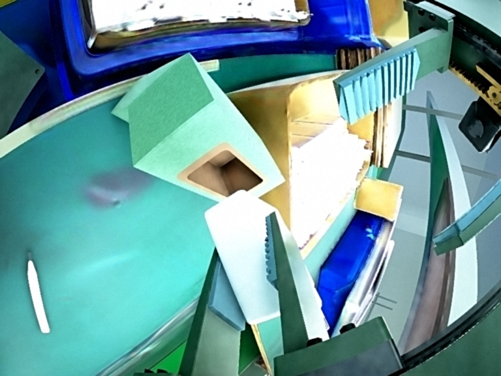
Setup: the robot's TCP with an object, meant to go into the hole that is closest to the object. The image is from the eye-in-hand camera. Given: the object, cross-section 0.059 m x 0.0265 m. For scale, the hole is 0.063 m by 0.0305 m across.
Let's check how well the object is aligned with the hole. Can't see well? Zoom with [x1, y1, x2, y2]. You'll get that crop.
[160, 150, 320, 310]
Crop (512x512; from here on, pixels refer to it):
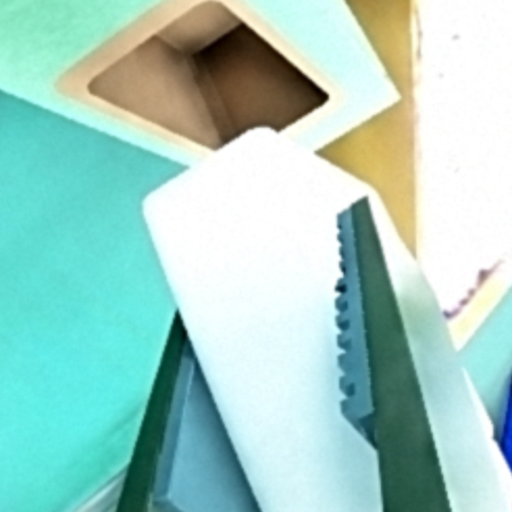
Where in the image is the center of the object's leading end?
(271, 189)
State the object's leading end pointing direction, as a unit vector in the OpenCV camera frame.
[-0.39, -0.82, 0.42]
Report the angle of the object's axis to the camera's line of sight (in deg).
70 deg
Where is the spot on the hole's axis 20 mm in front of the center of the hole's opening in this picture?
(260, 174)
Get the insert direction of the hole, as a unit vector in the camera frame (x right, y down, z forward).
[-0.40, -0.82, 0.41]
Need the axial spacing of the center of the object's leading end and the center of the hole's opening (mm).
25.0 mm
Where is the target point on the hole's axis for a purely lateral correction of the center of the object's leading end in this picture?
(270, 195)
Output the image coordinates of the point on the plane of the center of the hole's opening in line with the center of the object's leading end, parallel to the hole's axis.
(225, 86)
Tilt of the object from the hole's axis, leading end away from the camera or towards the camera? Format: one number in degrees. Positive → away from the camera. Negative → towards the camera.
1
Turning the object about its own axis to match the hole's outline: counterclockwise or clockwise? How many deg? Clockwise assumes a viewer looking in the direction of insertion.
clockwise, 1 deg
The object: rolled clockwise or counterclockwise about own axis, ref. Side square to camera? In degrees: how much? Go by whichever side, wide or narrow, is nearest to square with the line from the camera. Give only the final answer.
counterclockwise, 19 deg
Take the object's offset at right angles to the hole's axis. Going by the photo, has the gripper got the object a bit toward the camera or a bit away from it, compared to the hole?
A bit toward the camera, 2.9 mm.
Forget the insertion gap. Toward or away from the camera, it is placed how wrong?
Too much toward the camera
